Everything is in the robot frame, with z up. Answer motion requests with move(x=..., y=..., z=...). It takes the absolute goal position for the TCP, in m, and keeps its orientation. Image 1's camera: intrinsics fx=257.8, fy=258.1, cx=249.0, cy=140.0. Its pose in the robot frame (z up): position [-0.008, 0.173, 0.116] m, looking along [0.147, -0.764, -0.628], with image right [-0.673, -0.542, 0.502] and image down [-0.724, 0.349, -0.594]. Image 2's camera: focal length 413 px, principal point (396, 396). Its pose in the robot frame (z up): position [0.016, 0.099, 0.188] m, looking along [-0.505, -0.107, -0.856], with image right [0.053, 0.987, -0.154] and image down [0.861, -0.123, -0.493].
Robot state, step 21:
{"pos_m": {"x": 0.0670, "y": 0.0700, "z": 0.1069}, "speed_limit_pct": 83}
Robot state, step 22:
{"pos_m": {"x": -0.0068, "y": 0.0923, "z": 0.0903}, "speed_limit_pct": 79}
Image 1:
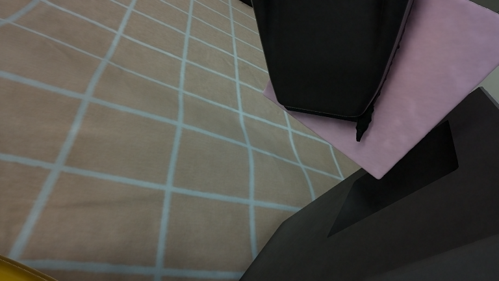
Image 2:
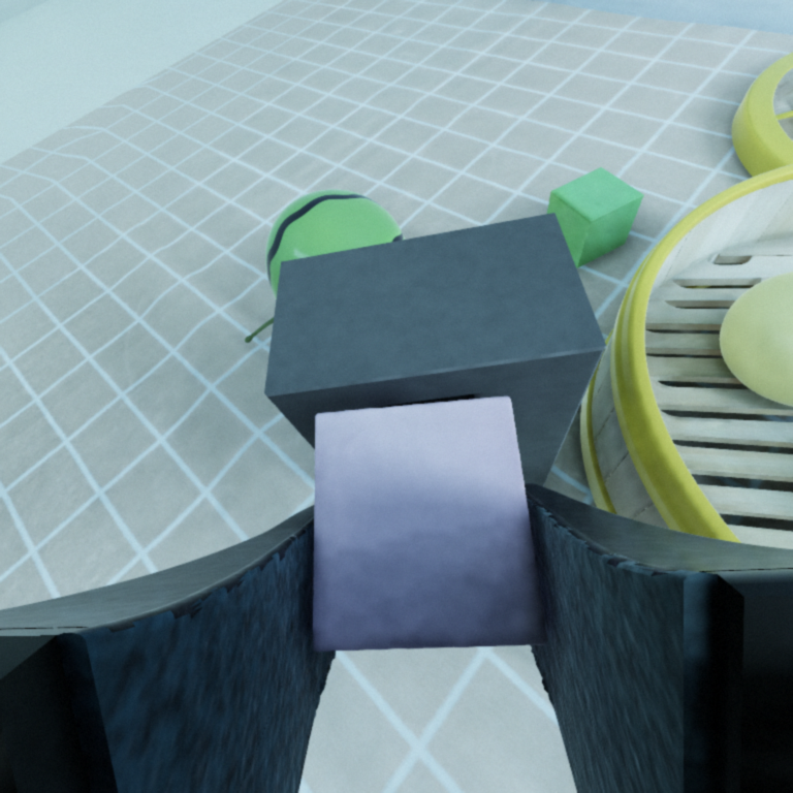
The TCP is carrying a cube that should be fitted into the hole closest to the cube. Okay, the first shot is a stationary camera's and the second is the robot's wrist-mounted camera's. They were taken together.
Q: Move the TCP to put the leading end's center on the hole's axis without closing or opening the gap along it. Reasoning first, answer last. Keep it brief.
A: Now at {"x": -0.0068, "y": 0.0923, "z": 0.0903}
Move by {"x": 0.0000, "y": -0.0017, "z": -0.0249}
x: -0.0068 + 0.0000 = -0.0068
y: 0.0923 - 0.0017 = 0.0906
z: 0.0903 - 0.0249 = 0.0654
So: move(x=-0.0068, y=0.0906, z=0.0654)
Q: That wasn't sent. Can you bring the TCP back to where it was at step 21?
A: move(x=0.0670, y=0.0700, z=0.1069)
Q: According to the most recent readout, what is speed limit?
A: 79%
